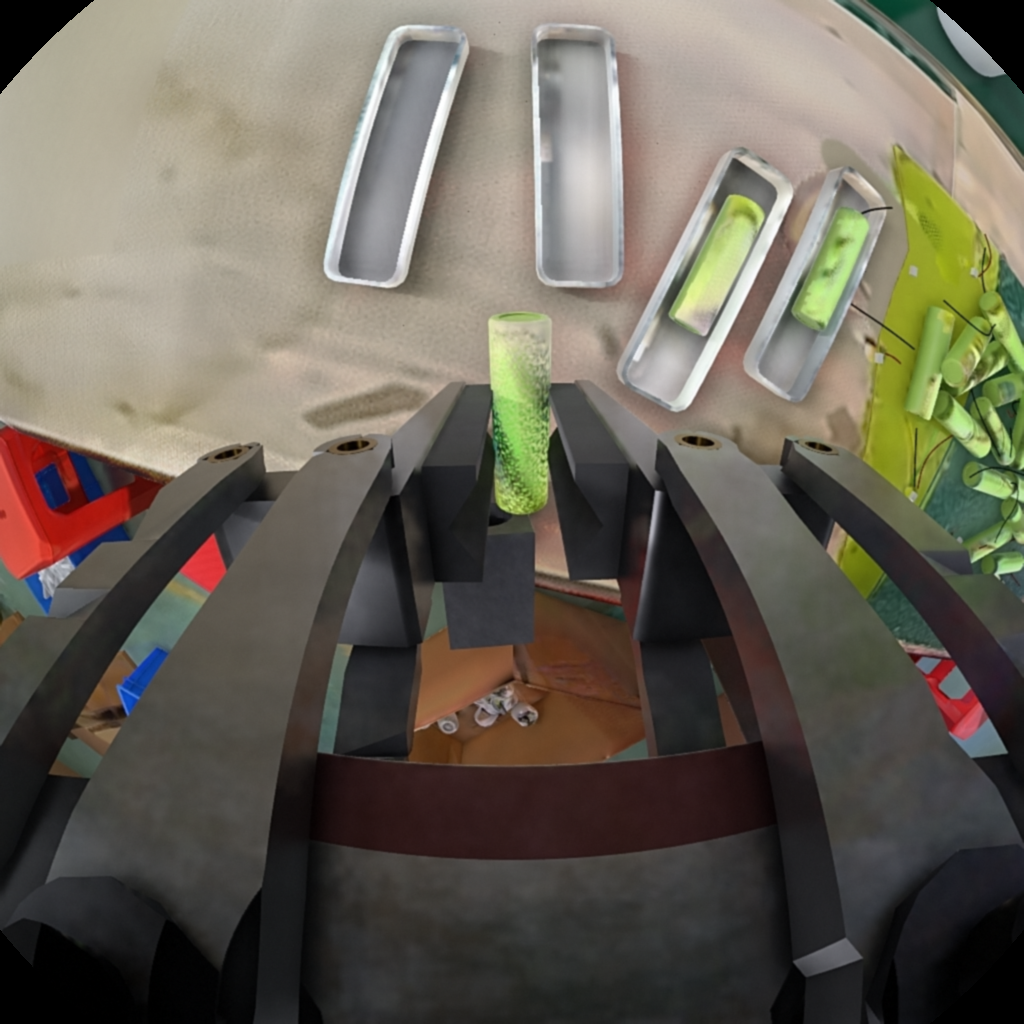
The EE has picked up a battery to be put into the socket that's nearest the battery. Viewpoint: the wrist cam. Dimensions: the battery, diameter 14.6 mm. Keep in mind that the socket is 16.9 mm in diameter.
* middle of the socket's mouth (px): (485, 514)
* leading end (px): (521, 500)
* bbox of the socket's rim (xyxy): [457, 502, 513, 527]
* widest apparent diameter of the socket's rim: 56 px
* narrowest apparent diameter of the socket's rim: 24 px
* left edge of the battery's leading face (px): (495, 501)
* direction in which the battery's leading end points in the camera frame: [0.02, 0.81, 0.58]
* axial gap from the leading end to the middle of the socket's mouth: 6.7 mm
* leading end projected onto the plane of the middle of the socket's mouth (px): (521, 521)
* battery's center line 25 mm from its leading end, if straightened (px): (521, 415)
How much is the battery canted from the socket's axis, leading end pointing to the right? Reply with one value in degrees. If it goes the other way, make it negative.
1
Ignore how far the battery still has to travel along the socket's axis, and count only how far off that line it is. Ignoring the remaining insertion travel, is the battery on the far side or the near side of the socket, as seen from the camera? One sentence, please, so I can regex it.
It is on the near side.
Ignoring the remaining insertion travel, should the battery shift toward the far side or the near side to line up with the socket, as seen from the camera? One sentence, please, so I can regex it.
It should shift toward the far side.
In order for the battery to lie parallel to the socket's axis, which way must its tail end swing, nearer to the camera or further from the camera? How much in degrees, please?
10° further
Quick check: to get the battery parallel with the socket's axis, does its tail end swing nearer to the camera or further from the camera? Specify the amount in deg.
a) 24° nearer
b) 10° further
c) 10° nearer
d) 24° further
b
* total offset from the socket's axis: 12.2 mm
